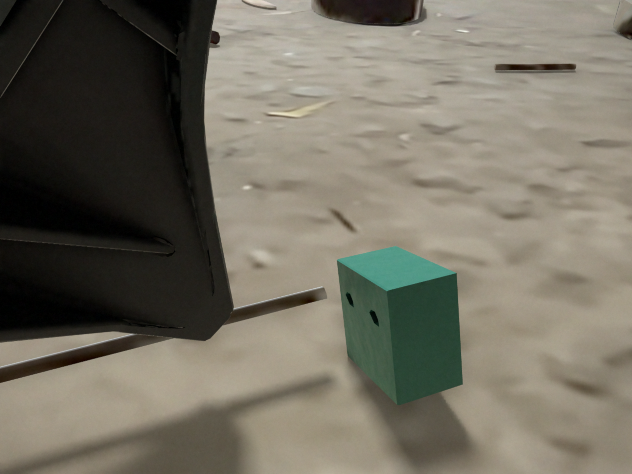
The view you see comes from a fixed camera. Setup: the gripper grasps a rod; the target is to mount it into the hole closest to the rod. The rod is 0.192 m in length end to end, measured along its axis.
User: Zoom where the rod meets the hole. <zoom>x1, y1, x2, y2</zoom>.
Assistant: <zoom>230, 210, 380, 360</zoom>
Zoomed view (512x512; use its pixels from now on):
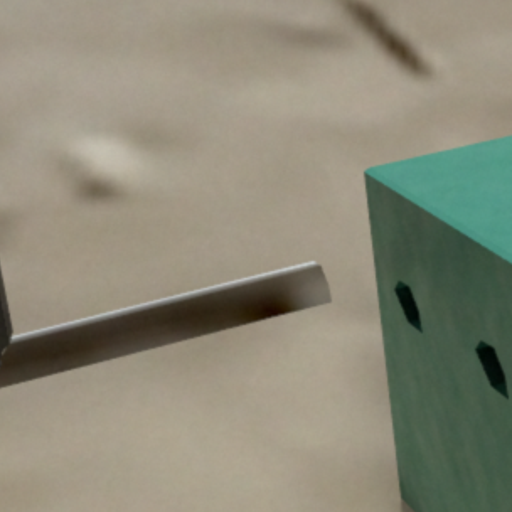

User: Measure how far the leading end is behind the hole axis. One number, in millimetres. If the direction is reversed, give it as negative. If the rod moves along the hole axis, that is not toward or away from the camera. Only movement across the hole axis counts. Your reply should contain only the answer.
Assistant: 3.7

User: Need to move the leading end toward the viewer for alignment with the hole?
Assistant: yes
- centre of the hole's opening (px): (407, 303)
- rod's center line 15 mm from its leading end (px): (150, 324)
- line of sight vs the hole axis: 70°
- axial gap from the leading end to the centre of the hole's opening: 5.5 mm
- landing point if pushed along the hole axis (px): (382, 266)
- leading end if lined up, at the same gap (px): (345, 318)
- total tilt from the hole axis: 1°
